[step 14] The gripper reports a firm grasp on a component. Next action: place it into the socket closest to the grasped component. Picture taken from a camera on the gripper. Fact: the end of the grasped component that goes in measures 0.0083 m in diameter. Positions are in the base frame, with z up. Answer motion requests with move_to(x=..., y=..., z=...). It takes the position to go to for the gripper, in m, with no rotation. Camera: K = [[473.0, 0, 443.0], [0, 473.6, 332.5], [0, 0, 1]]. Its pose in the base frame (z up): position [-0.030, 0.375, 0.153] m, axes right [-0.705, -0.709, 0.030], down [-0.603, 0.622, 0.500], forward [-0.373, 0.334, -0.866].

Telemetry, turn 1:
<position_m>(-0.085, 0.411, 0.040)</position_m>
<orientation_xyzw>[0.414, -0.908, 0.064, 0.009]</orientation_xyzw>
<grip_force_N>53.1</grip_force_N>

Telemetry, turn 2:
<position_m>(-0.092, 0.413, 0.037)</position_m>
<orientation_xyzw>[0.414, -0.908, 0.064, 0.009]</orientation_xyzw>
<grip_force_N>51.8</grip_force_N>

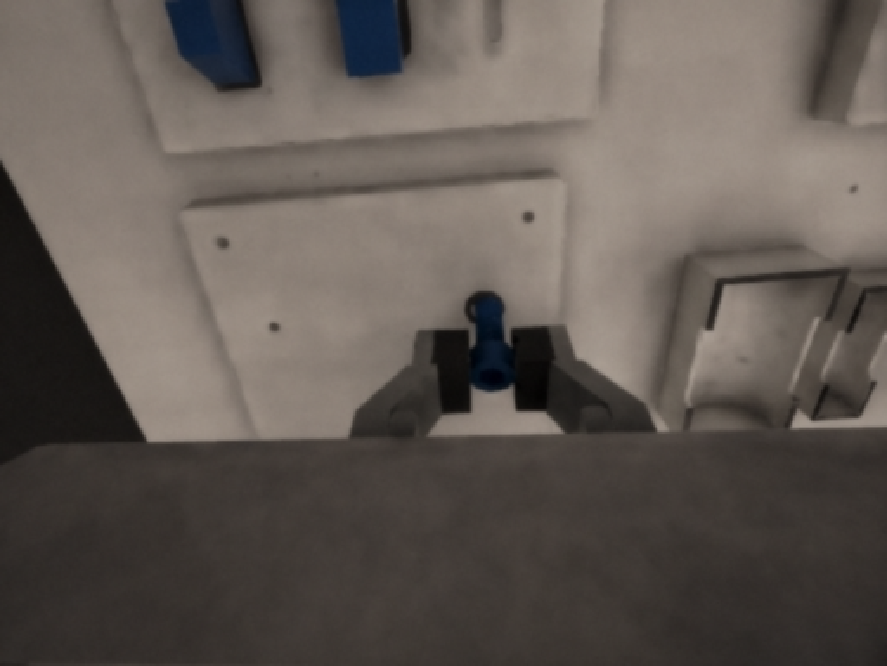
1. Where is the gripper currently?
(-0.092, 0.413, 0.037)
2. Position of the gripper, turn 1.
(-0.085, 0.411, 0.040)
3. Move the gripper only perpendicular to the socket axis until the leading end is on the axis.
move_to(x=-0.094, y=0.416, z=0.037)
